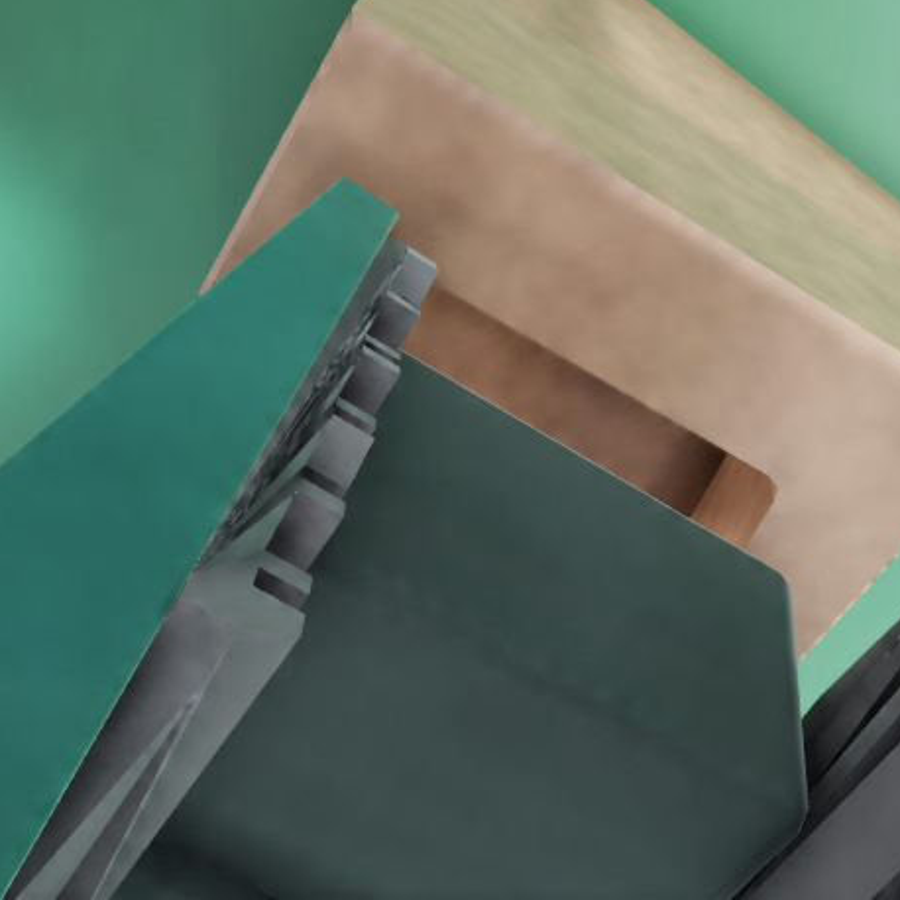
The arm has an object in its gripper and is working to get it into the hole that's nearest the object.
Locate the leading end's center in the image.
[401, 709]
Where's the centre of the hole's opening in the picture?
[426, 625]
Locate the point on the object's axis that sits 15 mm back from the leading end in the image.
[360, 842]
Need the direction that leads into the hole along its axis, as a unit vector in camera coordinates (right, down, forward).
[0.01, -0.50, 0.87]
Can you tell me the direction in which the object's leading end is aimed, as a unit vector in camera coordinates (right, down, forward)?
[0.08, -0.49, 0.87]
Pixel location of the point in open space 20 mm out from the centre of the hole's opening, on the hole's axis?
[398, 772]
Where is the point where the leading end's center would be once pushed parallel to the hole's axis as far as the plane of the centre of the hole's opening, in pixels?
[424, 594]
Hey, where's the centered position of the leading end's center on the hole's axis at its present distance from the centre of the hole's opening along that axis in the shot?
[404, 742]
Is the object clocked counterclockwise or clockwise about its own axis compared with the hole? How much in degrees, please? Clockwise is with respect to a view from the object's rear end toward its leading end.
0°
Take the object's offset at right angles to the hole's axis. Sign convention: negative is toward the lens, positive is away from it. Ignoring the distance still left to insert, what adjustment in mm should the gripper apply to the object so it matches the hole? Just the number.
3.7
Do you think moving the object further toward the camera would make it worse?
Yes
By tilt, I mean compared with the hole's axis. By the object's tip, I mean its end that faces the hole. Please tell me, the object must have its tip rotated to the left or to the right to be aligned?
To the left.
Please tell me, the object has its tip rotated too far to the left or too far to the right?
Too far to the right.
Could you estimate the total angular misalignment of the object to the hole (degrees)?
4°
